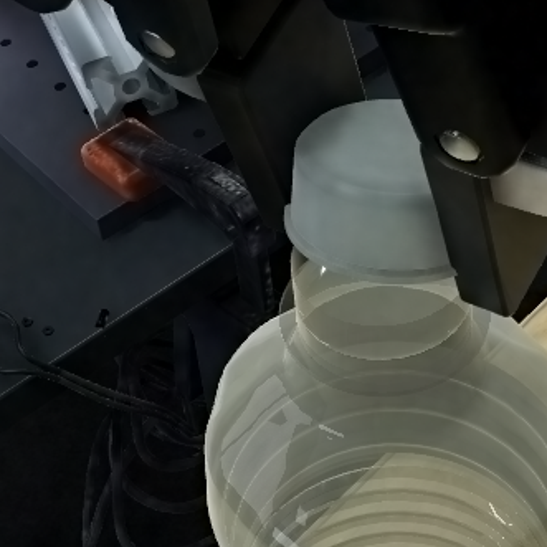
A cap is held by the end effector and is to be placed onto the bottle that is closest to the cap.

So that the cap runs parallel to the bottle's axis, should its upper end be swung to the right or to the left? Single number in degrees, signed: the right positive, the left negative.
-6.0
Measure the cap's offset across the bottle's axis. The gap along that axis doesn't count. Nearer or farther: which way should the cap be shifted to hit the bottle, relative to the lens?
Nearer
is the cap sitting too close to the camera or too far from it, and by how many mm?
too far from the camera, 3 mm
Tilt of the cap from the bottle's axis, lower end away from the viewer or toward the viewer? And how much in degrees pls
toward, 11.8°
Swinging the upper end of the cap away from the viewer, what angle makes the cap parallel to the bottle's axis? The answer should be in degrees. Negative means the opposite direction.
-11.8
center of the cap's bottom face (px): (390, 223)
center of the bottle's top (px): (382, 291)
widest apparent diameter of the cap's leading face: 215 px
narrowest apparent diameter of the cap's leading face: 117 px
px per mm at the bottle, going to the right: 7.1
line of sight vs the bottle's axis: 41.8°
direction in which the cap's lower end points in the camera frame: [0.02, 0.78, 0.63]
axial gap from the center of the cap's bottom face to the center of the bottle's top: 11 mm
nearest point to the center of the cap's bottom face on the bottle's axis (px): (380, 237)
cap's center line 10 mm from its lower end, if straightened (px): (388, 168)
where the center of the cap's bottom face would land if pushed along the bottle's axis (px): (392, 276)
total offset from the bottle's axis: 3 mm
